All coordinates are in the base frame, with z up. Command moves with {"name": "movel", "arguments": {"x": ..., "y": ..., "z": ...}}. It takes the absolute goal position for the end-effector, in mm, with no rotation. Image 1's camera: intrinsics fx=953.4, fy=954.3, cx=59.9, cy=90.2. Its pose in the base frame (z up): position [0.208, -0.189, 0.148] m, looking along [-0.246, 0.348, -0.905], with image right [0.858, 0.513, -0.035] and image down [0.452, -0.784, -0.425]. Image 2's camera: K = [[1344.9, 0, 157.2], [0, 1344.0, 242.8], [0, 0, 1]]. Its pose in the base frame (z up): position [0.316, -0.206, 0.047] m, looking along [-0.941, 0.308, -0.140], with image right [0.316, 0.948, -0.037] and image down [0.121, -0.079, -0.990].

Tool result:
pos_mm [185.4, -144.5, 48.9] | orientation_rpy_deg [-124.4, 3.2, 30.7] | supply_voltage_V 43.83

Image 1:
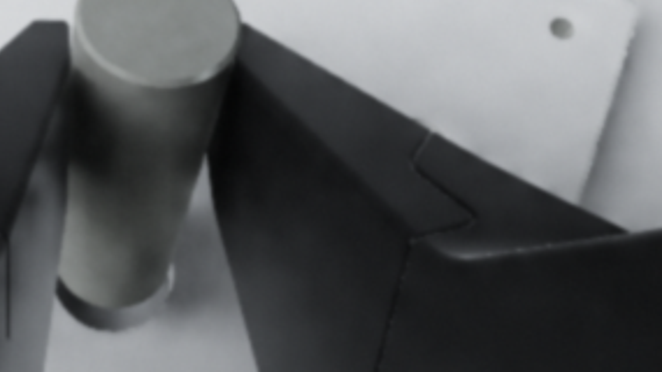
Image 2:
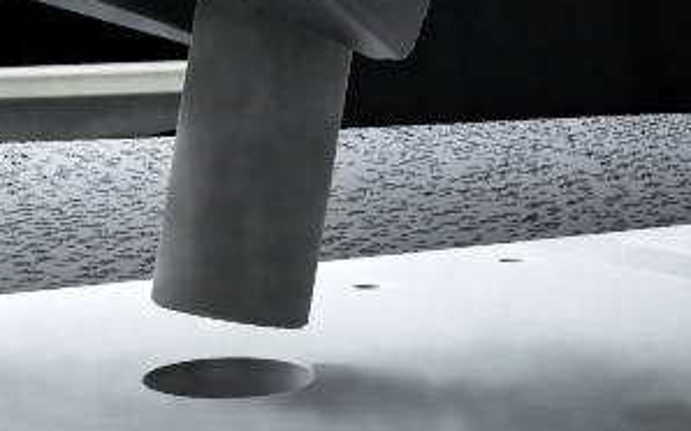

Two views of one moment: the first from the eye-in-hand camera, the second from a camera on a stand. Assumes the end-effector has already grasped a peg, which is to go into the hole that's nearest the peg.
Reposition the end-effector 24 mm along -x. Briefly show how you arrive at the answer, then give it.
Now at [185.4, -144.5, 48.9]
Move by [-24.0, 0.0, 0.0]
x: 185.4 - 24.0 = 161.4
y: -144.5 + 0.0 = -144.5
z: 48.9 + 0.0 = 48.9
=> {"name": "movel", "arguments": {"x": 161.4, "y": -144.5, "z": 48.9}}

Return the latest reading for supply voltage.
43.83 V

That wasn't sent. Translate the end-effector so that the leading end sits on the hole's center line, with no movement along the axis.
{"name": "movel", "arguments": {"x": 185.8, "y": -144.9, "z": 48.9}}
